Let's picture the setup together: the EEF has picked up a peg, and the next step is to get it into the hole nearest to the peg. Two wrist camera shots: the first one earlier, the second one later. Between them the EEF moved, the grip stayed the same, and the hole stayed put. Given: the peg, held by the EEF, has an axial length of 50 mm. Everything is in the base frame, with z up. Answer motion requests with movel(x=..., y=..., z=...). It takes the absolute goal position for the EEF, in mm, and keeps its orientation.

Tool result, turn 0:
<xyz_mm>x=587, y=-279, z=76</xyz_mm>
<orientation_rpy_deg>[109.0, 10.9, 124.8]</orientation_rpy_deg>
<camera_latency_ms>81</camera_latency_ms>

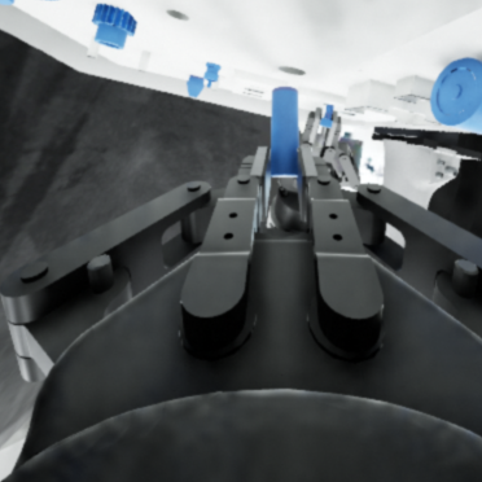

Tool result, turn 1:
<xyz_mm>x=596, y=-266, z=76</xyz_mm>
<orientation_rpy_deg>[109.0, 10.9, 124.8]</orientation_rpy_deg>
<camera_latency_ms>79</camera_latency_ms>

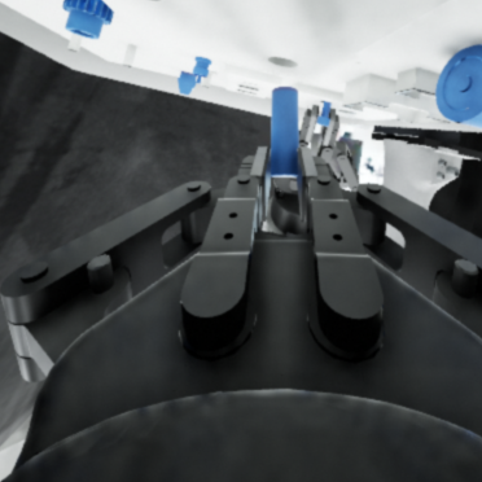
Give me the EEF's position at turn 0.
x=587, y=-279, z=76

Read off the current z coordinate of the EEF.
76

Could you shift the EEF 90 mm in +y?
movel(x=596, y=-176, z=76)
